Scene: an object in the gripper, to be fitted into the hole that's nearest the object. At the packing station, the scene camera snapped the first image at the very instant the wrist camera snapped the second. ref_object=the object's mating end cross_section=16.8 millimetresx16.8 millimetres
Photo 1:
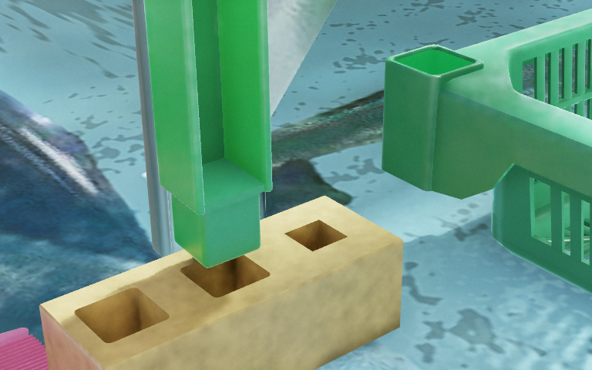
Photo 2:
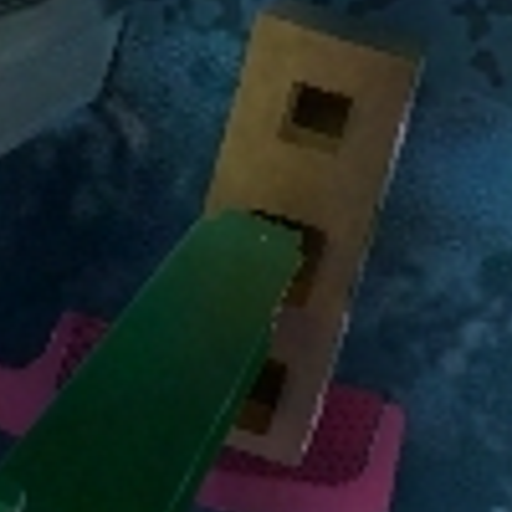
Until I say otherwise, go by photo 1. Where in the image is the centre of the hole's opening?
x=224, y=272

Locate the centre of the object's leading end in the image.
x=217, y=246

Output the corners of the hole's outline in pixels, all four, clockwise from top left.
x=177, y=269, x=233, y=247, x=272, y=274, x=215, y=298

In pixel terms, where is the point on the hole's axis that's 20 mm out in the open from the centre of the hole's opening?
x=221, y=202

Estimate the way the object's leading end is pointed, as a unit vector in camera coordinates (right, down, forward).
[0.01, 0.88, 0.48]

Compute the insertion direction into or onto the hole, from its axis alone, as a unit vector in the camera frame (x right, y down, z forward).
[0.01, 0.89, 0.46]

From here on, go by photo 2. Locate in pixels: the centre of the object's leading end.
x=251, y=255

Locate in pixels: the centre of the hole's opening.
x=275, y=258

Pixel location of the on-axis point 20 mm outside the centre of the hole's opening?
x=255, y=288

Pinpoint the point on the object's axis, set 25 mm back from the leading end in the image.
x=225, y=296

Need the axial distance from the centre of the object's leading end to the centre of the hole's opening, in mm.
5.4 mm

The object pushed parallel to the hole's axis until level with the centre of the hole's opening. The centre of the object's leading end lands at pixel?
x=257, y=248

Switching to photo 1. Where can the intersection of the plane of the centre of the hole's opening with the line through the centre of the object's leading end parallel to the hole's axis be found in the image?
x=218, y=264

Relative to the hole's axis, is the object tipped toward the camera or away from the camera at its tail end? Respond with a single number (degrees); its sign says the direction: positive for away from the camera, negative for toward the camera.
-1

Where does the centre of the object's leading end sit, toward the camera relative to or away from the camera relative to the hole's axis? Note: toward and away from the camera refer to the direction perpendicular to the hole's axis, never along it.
away

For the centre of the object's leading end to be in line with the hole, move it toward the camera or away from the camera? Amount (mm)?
toward, 3.9 mm

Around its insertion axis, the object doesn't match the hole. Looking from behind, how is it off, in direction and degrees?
Clockwise by 3°

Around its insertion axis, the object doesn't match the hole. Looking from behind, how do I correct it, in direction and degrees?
Counter-clockwise by 3°
